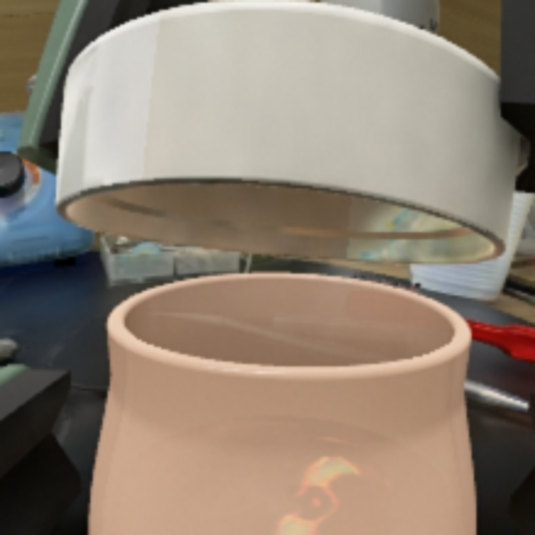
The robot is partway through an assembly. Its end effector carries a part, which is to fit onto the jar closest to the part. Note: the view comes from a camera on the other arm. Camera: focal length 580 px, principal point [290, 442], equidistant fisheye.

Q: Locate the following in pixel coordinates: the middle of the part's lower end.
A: [280, 233]
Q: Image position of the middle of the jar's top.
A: [290, 307]
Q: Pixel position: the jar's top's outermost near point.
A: [290, 374]
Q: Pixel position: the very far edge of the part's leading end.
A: [278, 256]
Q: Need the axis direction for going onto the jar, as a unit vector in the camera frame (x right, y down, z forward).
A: [-0.03, 0.88, 0.47]
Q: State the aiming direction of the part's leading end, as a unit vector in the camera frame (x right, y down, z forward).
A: [-0.09, 0.97, 0.21]
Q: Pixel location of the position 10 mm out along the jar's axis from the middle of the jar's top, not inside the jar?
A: [292, 235]
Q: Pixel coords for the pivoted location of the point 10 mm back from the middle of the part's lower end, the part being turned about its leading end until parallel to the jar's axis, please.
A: [282, 156]
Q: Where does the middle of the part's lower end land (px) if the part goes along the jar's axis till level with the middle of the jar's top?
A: [278, 312]
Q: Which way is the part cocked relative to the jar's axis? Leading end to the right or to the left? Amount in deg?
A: 3.5° left
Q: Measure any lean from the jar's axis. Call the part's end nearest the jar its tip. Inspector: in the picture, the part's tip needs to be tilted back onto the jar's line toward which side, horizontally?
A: Right
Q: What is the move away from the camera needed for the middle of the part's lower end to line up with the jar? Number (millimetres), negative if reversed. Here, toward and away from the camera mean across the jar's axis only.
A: +2.6
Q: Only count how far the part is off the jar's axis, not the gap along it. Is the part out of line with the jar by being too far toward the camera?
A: Yes
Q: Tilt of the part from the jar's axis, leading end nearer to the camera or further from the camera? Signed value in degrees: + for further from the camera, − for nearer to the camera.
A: -15.8
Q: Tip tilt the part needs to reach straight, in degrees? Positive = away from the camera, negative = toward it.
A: +15.8°
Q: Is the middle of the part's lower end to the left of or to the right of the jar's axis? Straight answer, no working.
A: left
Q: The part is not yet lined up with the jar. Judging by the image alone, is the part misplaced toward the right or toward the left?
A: Toward the left
